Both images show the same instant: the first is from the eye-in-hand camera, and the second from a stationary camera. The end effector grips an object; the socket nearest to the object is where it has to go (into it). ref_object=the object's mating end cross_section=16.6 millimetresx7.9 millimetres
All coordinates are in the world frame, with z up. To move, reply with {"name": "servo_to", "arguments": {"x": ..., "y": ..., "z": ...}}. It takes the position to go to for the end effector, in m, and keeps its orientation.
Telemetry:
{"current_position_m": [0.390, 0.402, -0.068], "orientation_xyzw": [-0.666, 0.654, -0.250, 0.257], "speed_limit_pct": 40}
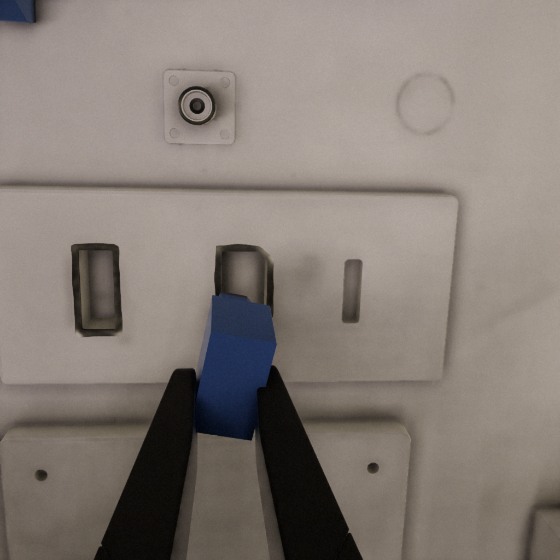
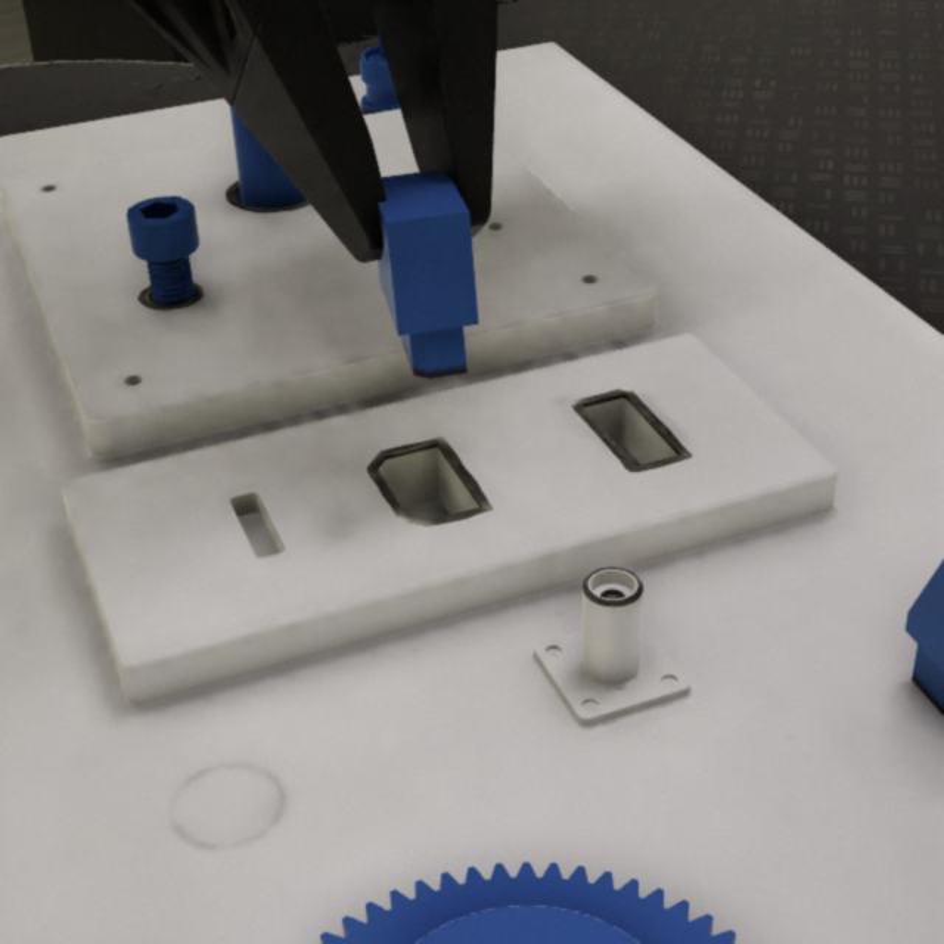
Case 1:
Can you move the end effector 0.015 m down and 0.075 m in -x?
{"name": "servo_to", "arguments": {"x": 0.315, "y": 0.402, "z": -0.083}}
